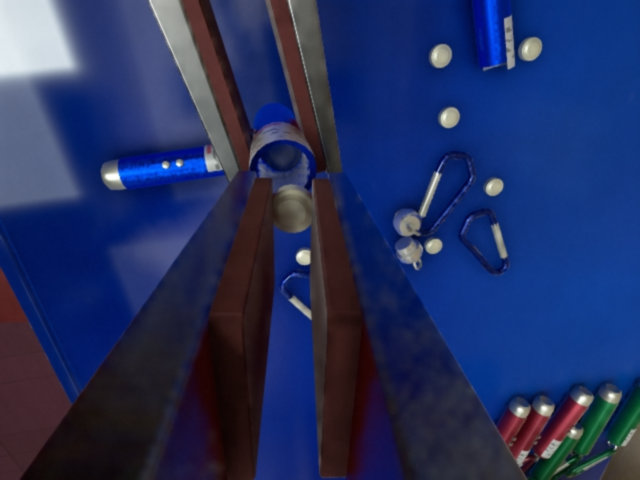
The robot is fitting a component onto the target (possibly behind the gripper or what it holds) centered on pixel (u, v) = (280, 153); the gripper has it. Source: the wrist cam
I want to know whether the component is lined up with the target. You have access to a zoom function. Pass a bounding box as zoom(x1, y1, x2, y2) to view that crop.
zoom(210, 90, 360, 240)
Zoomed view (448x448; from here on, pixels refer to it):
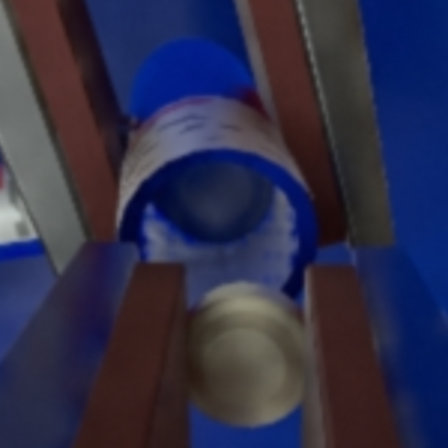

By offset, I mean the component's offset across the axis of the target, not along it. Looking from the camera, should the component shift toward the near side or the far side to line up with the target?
Near side

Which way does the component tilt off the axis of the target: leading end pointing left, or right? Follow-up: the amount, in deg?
Right, 4°

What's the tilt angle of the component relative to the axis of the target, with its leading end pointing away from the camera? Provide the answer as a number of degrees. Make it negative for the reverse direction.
1

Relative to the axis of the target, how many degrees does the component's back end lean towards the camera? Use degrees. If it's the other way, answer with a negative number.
1

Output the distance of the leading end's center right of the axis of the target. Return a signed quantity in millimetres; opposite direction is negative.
1.2

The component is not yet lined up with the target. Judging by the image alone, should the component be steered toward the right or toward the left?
Toward the left
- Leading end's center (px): x=246, y=346
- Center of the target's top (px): x=209, y=190
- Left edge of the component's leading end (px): x=177, y=353
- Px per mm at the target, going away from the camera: 13.2
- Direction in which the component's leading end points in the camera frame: [-0.04, -0.44, 0.90]
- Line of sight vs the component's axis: 21°
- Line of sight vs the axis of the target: 14°

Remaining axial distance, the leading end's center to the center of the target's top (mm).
Hard to tell when looking along the axis: probably 13 to 24 mm. A side view would help.
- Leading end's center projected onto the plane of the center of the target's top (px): x=234, y=267
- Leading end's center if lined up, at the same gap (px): x=216, y=256
